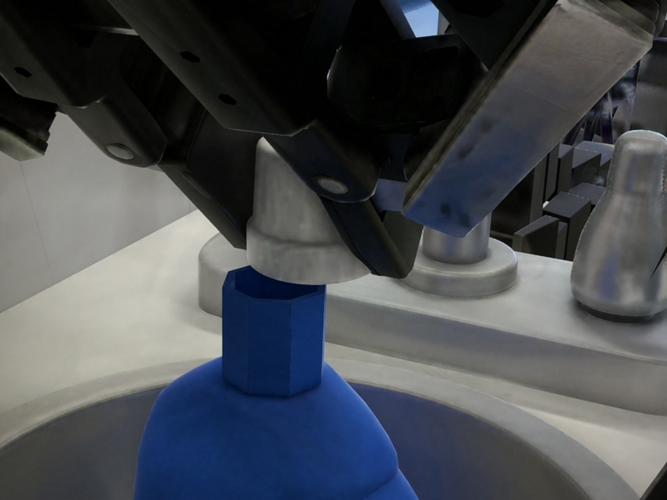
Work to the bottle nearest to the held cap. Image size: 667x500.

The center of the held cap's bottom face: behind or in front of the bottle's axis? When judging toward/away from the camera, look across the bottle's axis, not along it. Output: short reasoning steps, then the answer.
Bottom at x=314, y=257, bottle at x=275, y=281
Gap along the axis ≈ 3.4 mm
Pushed straight on, it lands at x=313, y=274
Its miss has a component of 7.9 px away from the viewer
Scale that way ≈ 2.07 px/mm
Offset = 7.9 / 2.07 = 3.8 mm
Answer: Behind

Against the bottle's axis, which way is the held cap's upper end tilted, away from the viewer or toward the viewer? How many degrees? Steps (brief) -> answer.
If it were straight, the held cap would be seen about 68° from end-on
It's seen about 67° from end-on
Its upper end leans 68 - 67 = 1° toward the viewer, so its bottom points away from the viewer
Answer: Toward, 1°

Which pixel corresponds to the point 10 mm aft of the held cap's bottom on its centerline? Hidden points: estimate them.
x=315, y=207

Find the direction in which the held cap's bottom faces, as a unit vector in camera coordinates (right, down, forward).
[-0.02, 0.92, 0.39]

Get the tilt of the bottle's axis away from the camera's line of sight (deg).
67°

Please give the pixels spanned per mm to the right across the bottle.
5.4
